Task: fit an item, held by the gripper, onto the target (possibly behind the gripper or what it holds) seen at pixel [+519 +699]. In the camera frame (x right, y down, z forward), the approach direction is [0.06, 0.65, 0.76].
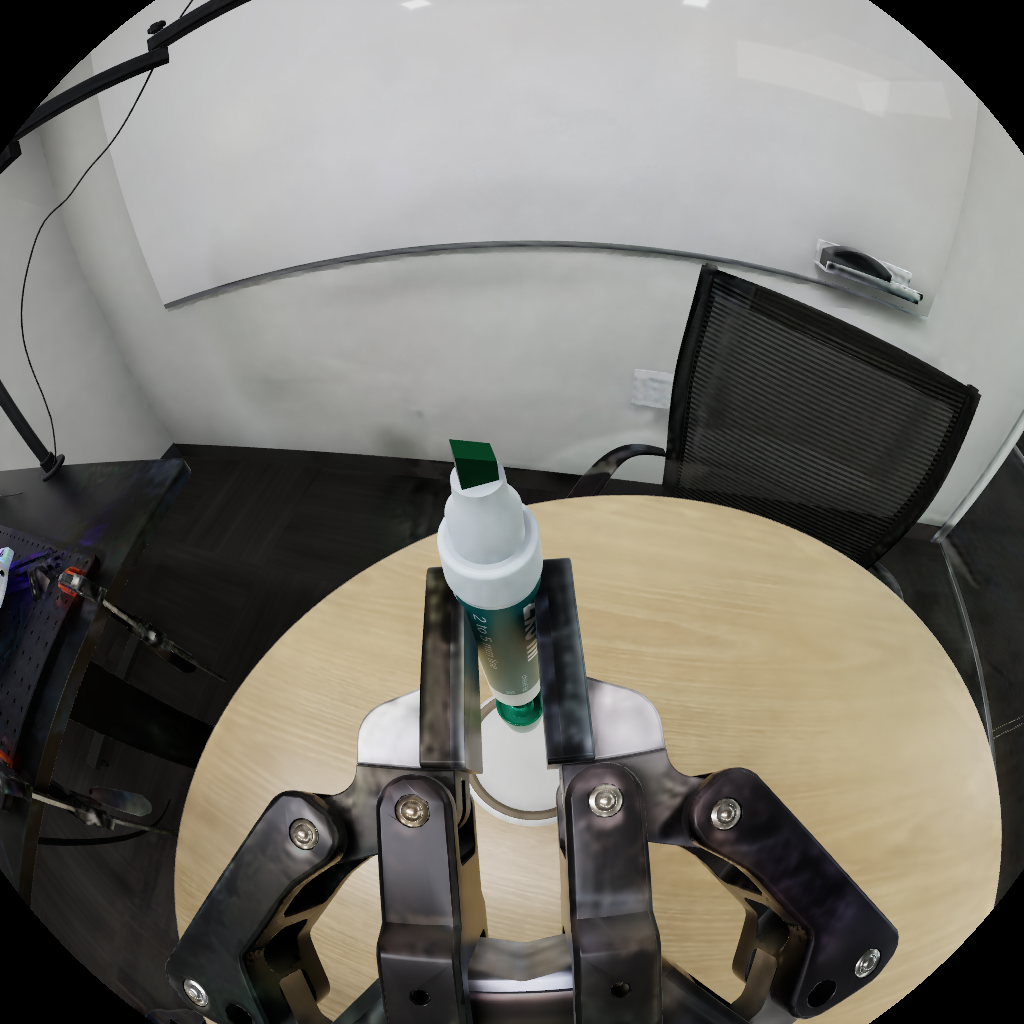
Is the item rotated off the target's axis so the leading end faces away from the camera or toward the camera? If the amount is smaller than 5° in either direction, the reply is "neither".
neither
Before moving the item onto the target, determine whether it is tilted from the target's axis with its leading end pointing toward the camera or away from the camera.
Away
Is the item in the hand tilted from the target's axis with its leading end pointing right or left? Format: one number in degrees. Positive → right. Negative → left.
0
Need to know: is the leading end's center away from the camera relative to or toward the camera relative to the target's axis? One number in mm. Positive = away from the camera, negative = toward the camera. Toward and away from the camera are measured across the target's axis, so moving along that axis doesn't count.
3
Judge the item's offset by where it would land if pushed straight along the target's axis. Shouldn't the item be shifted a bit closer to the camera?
Yes
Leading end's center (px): x=515, y=681
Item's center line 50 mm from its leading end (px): x=505, y=631
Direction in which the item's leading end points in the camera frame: [0.05, 0.59, 0.80]
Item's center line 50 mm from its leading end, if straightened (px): x=503, y=619
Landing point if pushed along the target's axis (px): x=517, y=691
